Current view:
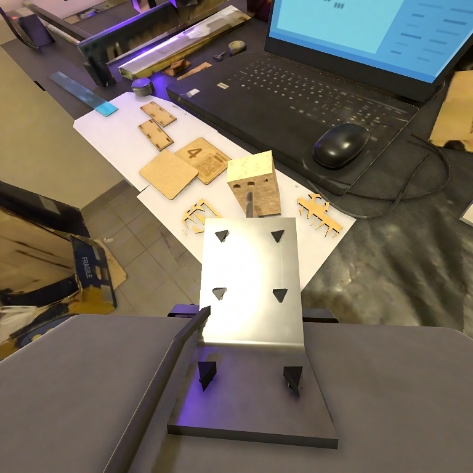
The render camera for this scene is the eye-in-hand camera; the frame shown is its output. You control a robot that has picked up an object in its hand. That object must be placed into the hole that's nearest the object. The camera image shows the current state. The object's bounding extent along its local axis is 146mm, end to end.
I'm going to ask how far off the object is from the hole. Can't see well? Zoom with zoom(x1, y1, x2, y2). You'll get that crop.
zoom(190, 150, 290, 250)
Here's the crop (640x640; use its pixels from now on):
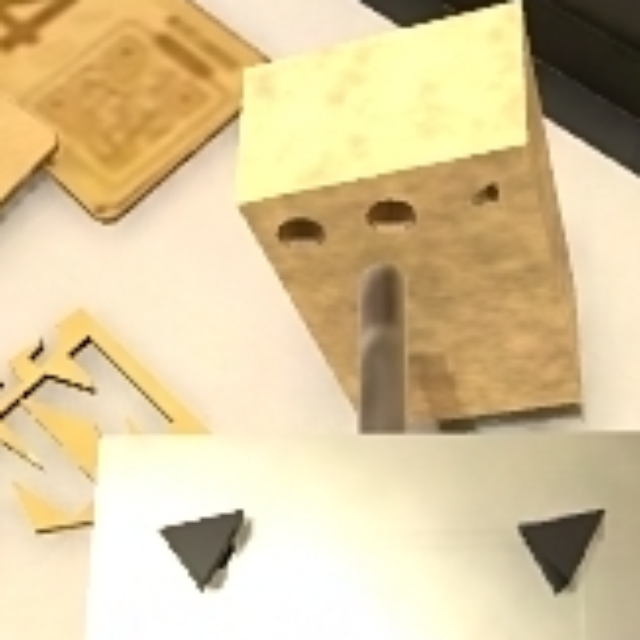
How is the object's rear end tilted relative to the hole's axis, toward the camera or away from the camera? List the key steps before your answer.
If it were straight, the object would be seen about 53° from end-on
It's seen about 46° from end-on
Its rear end leans 53 - 46 = 7° toward the camera, so its leading end points away from the camera
So: toward
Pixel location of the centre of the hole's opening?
(391, 216)
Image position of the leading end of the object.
(382, 279)
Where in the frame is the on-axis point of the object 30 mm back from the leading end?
(383, 417)
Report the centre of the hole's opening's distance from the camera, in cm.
20.7 cm
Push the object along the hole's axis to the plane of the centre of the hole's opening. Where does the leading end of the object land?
(383, 221)
